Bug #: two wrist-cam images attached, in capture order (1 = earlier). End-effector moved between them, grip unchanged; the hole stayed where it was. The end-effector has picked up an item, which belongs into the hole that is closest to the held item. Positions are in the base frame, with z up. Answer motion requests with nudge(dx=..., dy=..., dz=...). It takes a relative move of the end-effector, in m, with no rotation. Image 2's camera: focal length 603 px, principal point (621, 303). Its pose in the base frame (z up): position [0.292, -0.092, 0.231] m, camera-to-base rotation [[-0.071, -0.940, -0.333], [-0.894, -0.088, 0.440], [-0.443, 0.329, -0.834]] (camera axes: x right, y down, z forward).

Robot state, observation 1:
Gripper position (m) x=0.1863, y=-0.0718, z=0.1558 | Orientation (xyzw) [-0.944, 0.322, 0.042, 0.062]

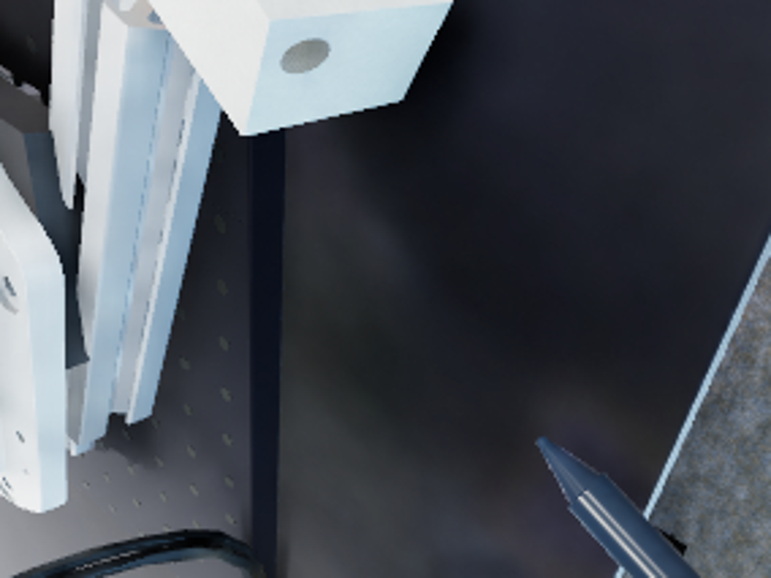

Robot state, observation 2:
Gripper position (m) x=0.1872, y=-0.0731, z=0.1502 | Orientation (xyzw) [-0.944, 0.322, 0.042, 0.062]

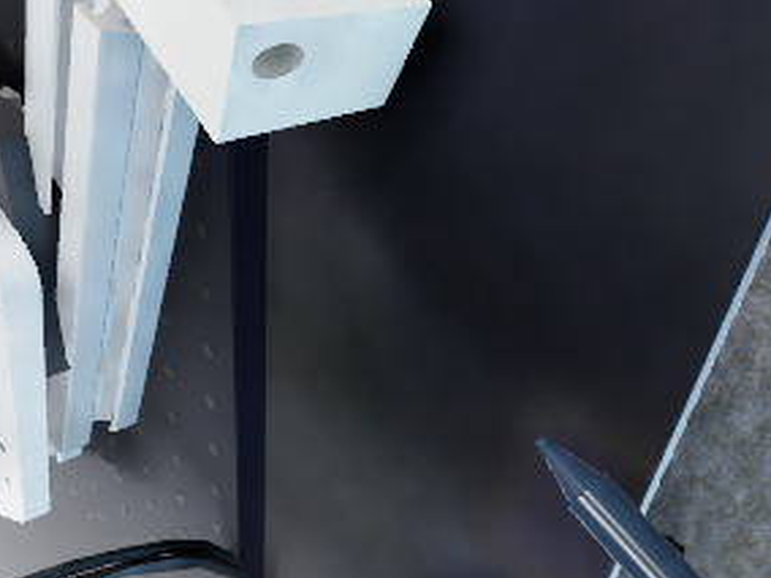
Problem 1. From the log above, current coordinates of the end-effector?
x=0.1872, y=-0.0731, z=0.1502
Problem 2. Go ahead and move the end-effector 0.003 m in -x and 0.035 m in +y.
nudge(dx=-0.0030, dy=0.0350, dz=0.0000)
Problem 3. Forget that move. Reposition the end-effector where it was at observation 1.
nudge(dx=-0.0009, dy=0.0013, dz=0.0056)
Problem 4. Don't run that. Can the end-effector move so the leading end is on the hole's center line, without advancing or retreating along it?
nudge(dx=0.0000, dy=-0.0001, dz=0.0005)
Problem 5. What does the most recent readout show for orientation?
[-0.944, 0.322, 0.042, 0.062]
